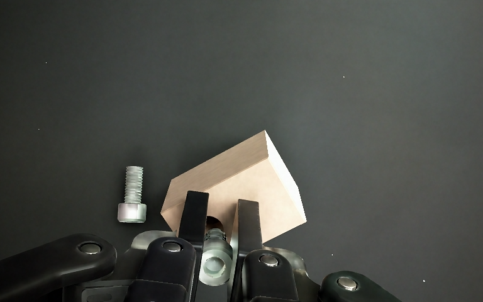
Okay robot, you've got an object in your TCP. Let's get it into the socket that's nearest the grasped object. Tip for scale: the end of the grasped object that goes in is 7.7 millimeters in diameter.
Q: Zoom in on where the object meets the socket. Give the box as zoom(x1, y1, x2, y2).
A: zoom(130, 170, 260, 300)
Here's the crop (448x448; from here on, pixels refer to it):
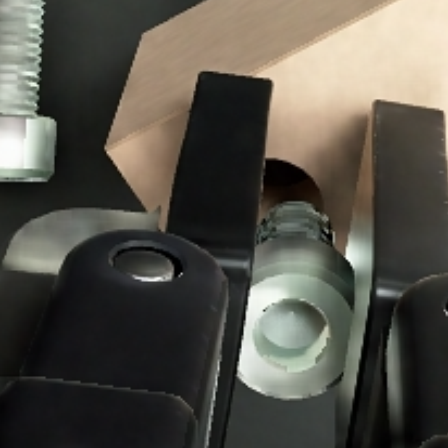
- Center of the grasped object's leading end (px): [294, 238]
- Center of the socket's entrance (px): [268, 207]
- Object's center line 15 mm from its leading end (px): [293, 293]
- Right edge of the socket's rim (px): [323, 213]
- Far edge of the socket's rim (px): [263, 255]
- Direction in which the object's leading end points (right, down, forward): [-0.04, -0.16, 0.99]
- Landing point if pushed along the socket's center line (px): [296, 226]

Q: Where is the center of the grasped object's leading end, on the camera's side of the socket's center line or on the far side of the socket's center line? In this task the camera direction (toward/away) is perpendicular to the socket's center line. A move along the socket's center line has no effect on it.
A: Far side

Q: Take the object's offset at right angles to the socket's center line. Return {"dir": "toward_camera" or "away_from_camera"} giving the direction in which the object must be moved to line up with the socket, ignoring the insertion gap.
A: {"dir": "toward_camera"}

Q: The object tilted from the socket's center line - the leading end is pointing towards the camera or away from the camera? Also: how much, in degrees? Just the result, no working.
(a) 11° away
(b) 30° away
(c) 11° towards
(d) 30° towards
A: a
